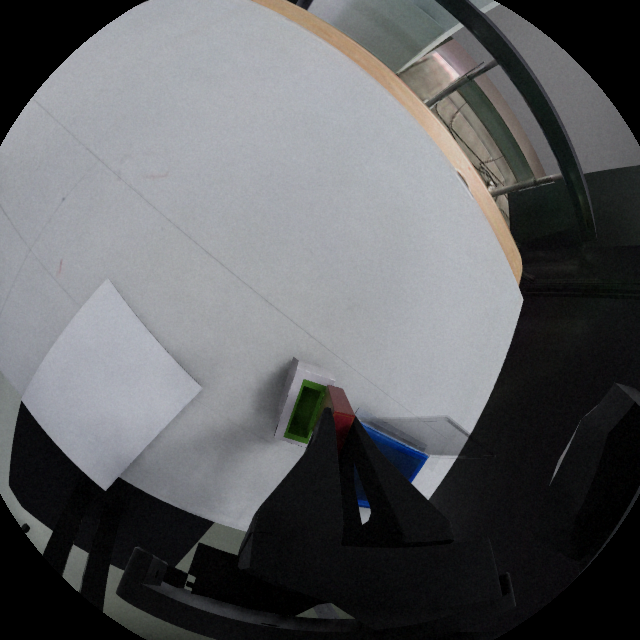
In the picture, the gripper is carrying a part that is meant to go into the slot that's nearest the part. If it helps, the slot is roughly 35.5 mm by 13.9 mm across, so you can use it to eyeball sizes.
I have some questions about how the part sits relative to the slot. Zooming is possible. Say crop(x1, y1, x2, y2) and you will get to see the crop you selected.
crop(250, 330, 380, 460)
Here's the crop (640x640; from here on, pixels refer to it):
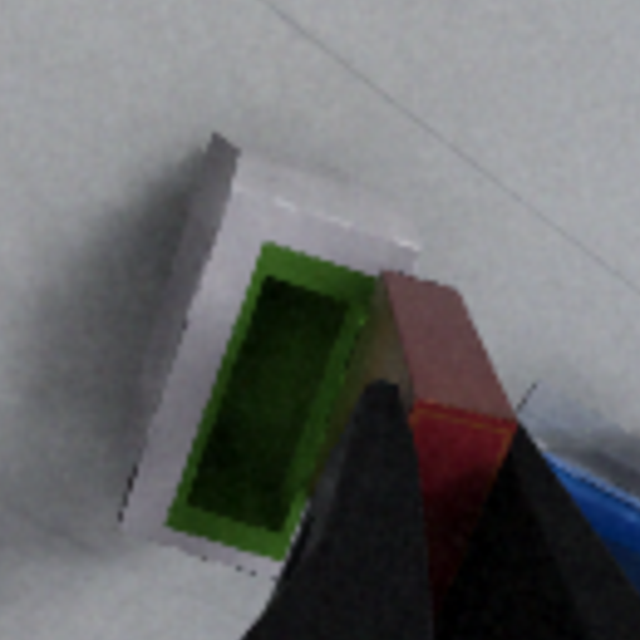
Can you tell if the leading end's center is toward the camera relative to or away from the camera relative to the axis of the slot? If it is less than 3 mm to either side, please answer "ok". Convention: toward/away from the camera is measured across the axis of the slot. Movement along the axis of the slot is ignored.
toward
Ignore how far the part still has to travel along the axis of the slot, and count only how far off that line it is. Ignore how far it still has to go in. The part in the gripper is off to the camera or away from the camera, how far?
To the camera, 4.2 mm.
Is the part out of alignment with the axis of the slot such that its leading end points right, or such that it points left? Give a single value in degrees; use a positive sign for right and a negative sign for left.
-0.6
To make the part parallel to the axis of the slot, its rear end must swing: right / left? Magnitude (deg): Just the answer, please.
left, 0.6 degrees
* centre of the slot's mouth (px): [273, 410]
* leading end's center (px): [380, 387]
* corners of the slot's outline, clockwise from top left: [265, 274], [367, 307], [281, 534], [184, 504]
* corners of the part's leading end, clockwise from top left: [380, 264], [457, 285], [380, 501], [306, 483]
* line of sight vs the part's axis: 22.8 degrees
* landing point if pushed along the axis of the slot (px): [378, 374]
